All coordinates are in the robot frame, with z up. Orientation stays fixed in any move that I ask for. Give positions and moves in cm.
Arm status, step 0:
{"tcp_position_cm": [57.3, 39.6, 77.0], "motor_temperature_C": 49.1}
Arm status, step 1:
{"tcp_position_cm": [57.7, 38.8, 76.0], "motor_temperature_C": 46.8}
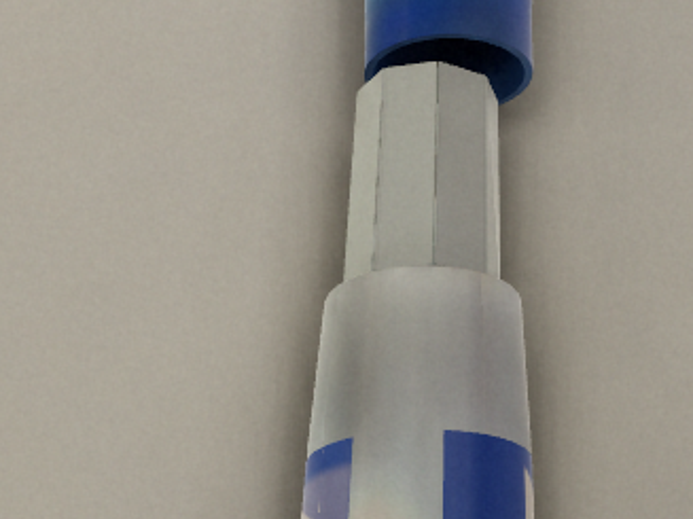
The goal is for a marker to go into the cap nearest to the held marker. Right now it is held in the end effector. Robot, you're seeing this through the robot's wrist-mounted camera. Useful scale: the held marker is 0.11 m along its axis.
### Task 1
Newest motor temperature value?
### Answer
46.8 C
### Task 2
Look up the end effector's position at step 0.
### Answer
[57.3, 39.6, 77.0]
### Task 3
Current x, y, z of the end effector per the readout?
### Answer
[57.7, 38.8, 76.0]
